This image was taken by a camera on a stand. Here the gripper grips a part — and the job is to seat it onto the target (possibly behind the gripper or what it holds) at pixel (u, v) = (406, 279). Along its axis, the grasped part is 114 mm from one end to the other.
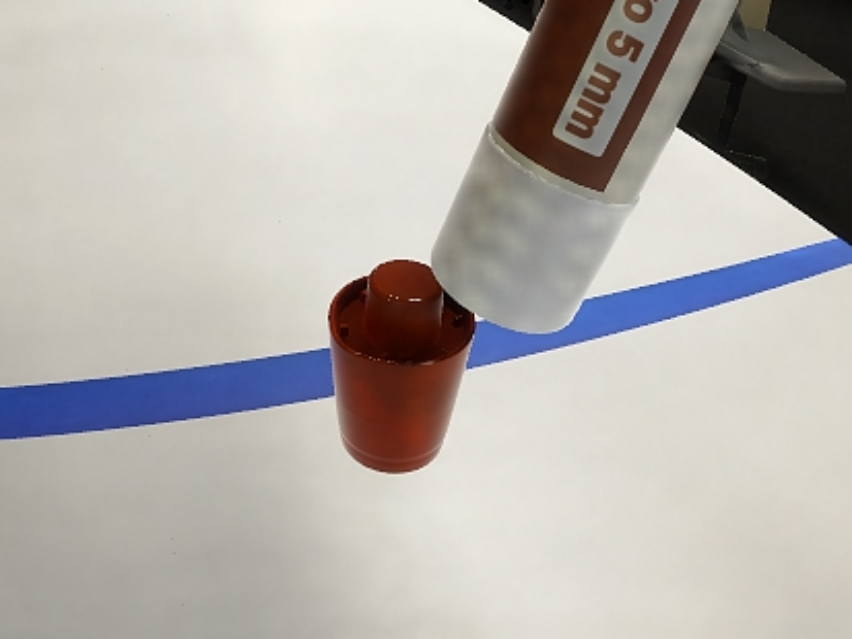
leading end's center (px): (502, 283)
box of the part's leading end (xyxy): [428, 237, 573, 335]
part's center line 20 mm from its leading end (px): (579, 129)
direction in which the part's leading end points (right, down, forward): [-0.40, 0.85, 0.34]
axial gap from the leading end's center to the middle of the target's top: 3.4 mm

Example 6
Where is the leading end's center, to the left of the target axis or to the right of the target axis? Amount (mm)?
11.1 mm right

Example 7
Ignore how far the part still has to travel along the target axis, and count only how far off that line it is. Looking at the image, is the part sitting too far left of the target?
No

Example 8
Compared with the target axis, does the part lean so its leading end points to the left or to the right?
left

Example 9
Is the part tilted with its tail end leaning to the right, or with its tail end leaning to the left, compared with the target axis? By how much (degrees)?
14° right

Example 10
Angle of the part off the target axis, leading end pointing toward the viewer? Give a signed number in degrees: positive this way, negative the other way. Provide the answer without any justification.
4

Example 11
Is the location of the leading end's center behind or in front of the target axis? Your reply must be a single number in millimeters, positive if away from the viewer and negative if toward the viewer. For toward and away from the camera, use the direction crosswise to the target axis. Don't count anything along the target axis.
-2.6

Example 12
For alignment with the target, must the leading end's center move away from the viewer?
yes
